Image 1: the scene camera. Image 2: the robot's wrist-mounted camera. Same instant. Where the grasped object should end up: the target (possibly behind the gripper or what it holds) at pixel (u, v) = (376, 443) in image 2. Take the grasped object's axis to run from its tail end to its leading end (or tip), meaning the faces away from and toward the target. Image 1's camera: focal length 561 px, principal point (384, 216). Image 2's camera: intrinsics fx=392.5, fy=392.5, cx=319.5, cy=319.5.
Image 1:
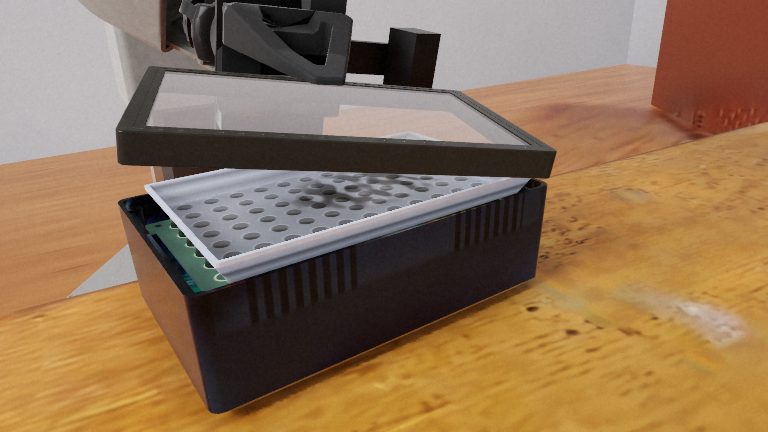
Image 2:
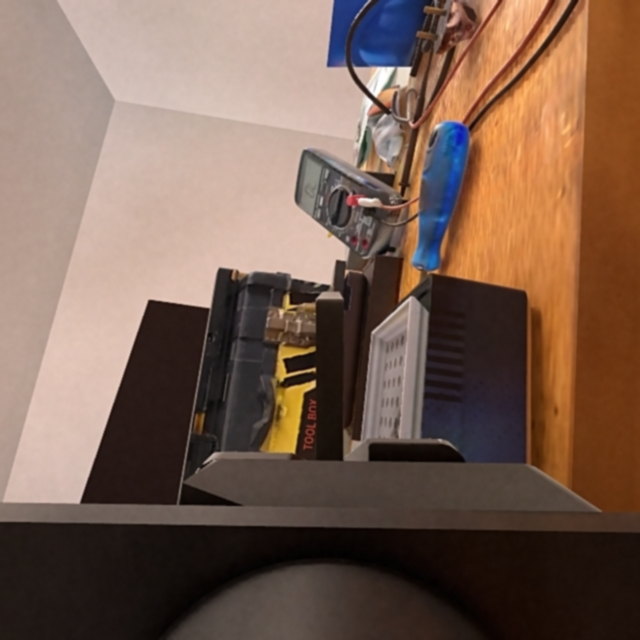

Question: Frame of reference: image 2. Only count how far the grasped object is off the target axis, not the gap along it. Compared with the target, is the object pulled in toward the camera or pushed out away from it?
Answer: Pulled in
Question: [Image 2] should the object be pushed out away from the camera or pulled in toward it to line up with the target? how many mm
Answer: pushed out away from the camera, 3.6 mm
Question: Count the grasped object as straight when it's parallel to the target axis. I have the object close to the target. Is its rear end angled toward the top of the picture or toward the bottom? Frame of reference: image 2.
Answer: Bottom
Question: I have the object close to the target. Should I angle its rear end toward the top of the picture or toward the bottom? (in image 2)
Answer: Top
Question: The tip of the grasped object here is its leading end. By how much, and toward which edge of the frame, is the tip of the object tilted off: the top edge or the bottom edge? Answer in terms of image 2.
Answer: 7° toward the top edge
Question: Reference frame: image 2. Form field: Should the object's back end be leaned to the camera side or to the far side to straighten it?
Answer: The back end should be leaned 7° to the camera side.
